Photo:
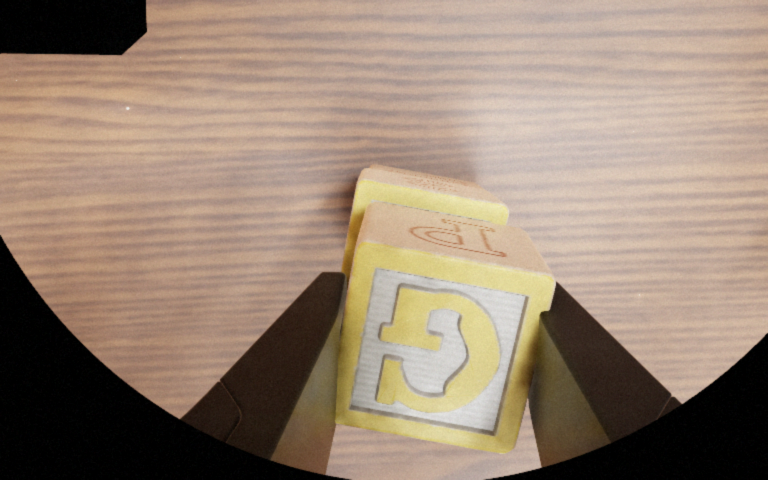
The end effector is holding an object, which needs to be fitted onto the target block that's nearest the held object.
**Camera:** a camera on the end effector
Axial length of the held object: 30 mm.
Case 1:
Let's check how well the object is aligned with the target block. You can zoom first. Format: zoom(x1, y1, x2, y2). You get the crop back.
zoom(270, 120, 610, 460)
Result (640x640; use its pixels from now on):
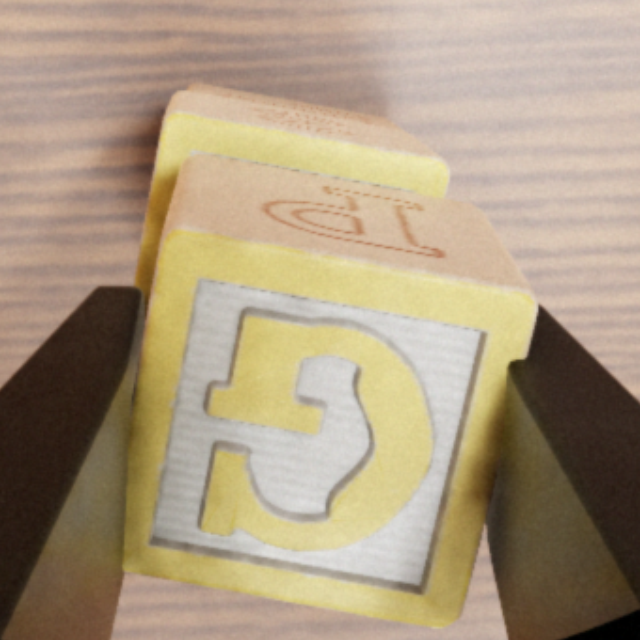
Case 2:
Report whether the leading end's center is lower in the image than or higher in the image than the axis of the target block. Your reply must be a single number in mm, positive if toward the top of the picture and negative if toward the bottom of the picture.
-4
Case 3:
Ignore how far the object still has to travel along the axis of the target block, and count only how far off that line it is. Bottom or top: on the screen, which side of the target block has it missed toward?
bottom
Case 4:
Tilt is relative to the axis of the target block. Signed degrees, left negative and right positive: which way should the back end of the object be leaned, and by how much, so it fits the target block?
+2°
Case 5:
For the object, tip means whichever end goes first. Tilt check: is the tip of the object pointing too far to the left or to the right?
right
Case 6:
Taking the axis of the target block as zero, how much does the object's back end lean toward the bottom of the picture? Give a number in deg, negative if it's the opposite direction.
5
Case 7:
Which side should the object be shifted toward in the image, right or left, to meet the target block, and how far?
Left, 2 mm
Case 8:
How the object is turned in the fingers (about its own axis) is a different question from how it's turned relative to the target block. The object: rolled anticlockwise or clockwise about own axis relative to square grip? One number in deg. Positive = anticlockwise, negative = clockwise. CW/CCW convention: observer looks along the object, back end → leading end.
-9
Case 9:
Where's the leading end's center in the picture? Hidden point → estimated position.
[305, 321]
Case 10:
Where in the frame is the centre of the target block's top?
[282, 276]
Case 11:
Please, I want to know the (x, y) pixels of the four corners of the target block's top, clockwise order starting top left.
[163, 105], [456, 159], [396, 441], [112, 390]
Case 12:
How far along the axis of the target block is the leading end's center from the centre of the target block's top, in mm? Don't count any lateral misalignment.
Can't tell exactly when looking along the axis: probably 2 to 18 mm. A look from the side would settle it.
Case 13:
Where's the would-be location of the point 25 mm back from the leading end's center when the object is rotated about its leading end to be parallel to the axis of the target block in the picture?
[324, 390]
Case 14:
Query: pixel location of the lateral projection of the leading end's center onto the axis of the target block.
[284, 286]
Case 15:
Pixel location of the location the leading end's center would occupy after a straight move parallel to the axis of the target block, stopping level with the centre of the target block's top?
[302, 310]
